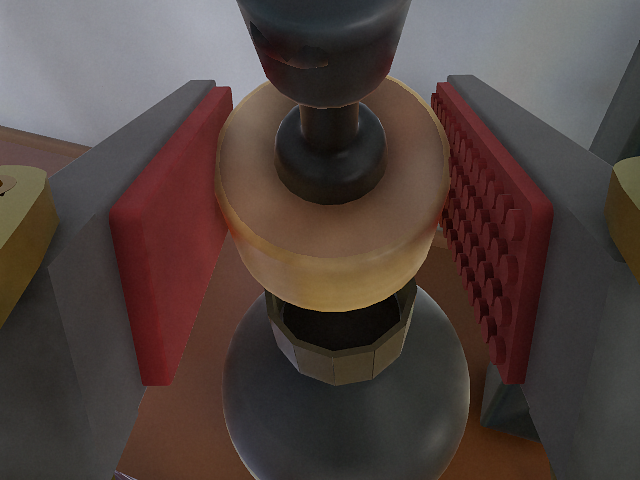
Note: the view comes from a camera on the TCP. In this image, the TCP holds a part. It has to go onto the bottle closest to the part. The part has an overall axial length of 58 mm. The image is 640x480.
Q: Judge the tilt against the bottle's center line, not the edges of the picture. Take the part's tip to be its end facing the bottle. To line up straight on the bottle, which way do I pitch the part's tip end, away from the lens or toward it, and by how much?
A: Toward the lens, 6.0°
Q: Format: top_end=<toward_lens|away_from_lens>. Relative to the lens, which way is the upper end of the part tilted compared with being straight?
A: top_end=toward_lens
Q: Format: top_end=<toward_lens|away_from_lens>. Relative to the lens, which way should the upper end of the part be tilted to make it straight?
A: top_end=away_from_lens
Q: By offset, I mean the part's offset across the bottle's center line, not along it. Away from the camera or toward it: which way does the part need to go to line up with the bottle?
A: toward
